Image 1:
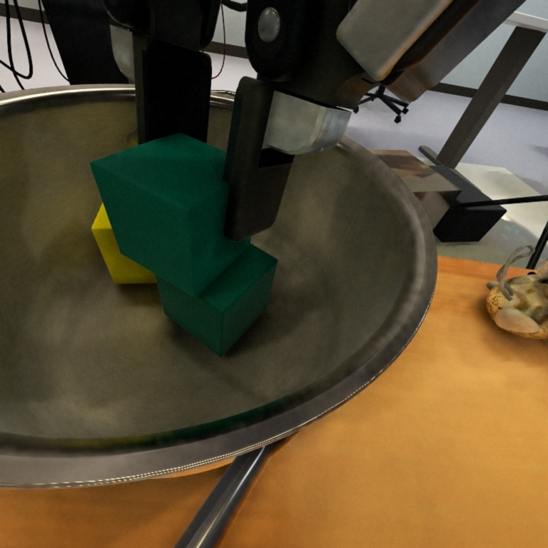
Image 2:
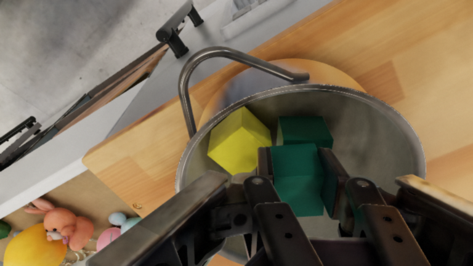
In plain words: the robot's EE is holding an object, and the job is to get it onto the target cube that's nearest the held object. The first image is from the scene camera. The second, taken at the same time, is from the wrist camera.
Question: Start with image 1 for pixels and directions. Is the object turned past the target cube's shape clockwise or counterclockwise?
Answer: counterclockwise

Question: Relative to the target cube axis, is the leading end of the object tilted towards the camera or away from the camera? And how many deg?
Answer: Towards, 0.5°

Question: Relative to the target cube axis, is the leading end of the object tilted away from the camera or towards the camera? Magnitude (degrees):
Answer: Towards, 0.5°

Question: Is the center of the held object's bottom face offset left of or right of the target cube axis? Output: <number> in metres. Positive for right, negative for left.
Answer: -0.0089

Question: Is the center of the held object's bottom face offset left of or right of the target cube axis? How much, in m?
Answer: Left, 0.0089 m

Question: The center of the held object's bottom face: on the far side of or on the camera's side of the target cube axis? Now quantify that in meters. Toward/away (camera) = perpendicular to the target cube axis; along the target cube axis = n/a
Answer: Far side, 0.0049 m

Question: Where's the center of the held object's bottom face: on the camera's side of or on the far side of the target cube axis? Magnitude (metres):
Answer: Far side, 0.0049 m

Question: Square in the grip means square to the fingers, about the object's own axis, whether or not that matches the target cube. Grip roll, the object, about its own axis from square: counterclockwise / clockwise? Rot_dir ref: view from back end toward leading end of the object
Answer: Counterclockwise

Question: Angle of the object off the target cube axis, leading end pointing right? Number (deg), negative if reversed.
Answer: -0.2
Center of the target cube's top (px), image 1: (218, 260)
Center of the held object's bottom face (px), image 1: (189, 249)
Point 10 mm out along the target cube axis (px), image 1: (218, 236)
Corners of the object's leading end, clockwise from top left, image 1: (119, 254), (185, 212), (250, 245), (195, 298)
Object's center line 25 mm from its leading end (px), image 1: (183, 179)
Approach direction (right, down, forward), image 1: [-0.15, 0.67, 0.73]
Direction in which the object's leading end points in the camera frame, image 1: [-0.16, 0.68, 0.72]
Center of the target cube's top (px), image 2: (306, 159)
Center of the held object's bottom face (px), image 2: (289, 164)
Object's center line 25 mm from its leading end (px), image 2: (295, 192)
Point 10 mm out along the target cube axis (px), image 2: (309, 170)
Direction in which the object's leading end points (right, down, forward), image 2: [0.02, -0.52, 0.85]
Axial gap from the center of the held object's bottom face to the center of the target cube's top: 0.0006 m
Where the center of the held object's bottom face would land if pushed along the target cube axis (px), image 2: (289, 163)
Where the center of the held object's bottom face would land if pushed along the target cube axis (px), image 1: (190, 250)

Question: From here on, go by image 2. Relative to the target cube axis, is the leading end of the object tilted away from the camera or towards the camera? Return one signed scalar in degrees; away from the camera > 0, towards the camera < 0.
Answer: 0.5
